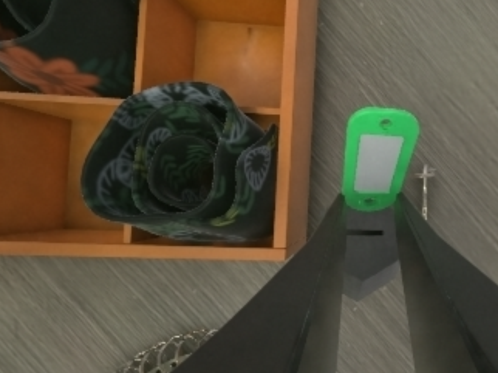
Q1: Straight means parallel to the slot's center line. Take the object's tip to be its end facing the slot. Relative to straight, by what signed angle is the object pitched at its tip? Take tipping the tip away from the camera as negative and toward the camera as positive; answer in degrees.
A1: +2°

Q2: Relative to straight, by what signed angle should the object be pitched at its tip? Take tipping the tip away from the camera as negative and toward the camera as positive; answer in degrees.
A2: -2°

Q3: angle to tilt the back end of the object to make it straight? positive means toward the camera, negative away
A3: +2°

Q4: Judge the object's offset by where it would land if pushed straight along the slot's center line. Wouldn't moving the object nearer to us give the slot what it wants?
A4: No

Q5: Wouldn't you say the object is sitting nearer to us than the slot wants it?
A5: Yes
